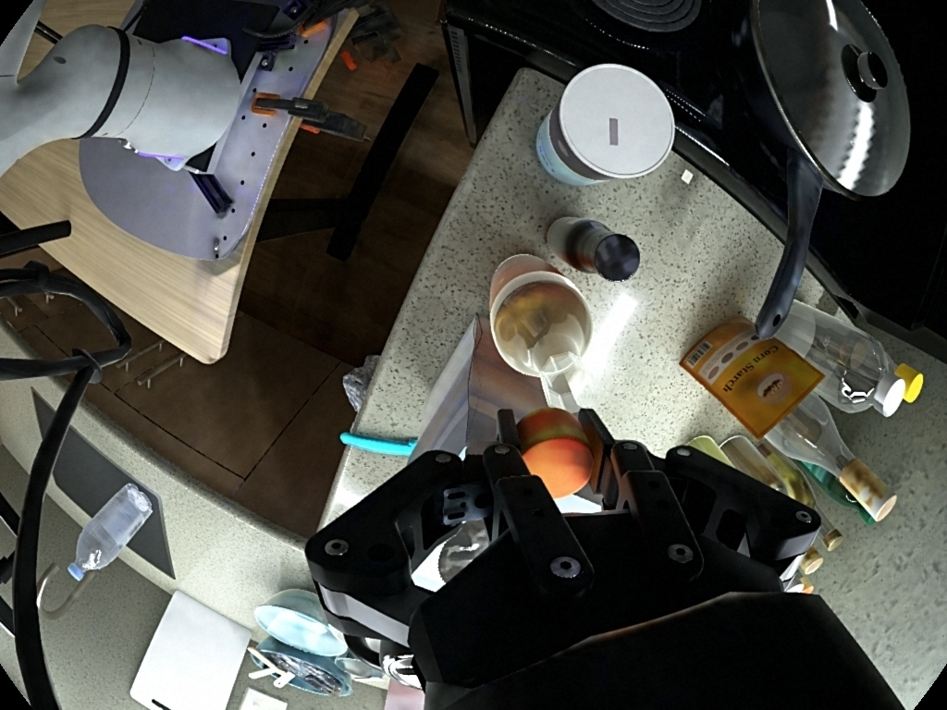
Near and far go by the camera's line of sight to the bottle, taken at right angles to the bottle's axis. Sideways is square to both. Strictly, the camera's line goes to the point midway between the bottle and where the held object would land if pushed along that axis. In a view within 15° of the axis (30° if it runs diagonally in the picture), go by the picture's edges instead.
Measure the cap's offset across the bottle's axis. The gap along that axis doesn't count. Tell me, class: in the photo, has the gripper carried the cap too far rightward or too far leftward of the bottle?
It has carried it too far leftward.

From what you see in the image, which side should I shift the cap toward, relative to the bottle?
The right

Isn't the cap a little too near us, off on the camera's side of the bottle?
No
